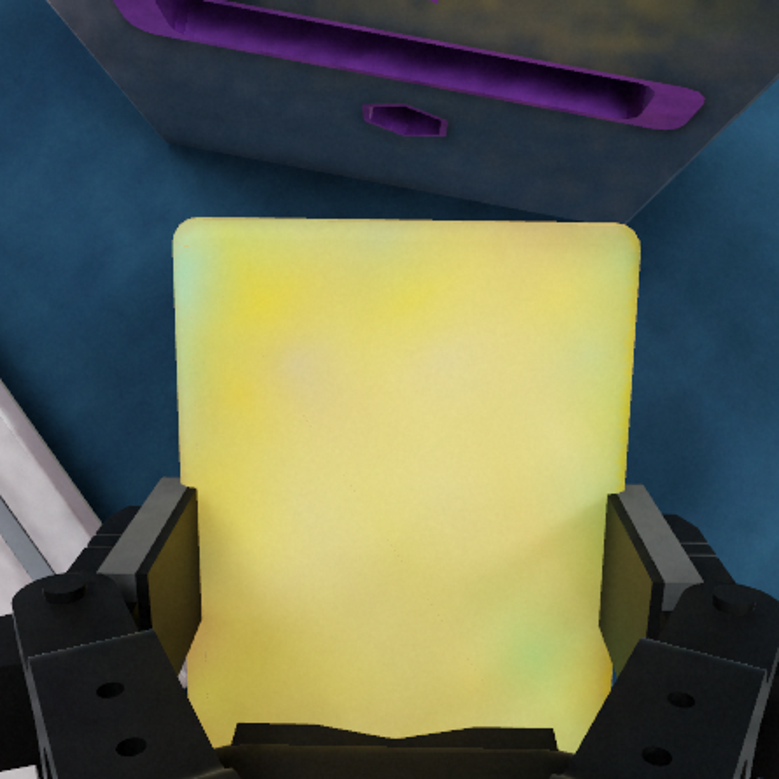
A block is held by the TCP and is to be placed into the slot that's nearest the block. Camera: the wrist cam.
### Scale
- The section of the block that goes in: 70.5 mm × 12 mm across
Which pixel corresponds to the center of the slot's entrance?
(404, 59)
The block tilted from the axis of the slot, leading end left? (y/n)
Yes
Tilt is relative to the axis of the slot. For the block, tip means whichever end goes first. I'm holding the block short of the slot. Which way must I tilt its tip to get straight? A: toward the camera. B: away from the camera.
B
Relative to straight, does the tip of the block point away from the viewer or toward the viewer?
toward
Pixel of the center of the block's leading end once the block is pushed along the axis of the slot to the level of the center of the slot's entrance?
(435, 75)
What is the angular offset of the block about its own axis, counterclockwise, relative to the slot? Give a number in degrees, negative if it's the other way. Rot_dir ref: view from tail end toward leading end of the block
-1
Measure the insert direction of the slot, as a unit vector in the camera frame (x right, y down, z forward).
[0.19, -0.98, -0.02]
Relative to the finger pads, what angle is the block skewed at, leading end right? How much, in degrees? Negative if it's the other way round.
0
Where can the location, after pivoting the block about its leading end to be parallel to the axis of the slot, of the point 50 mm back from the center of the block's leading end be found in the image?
(346, 540)
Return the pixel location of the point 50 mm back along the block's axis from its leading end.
(401, 531)
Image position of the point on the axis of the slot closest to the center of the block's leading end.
(376, 207)
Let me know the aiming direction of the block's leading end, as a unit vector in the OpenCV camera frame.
[0.02, -0.97, -0.23]
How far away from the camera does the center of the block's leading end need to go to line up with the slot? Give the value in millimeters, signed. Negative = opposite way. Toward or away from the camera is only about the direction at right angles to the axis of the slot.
-4
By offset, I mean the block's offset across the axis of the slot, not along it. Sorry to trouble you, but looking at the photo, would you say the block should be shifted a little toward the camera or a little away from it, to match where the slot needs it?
toward
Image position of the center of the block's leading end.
(407, 218)
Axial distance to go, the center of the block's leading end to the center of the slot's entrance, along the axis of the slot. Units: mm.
22 mm
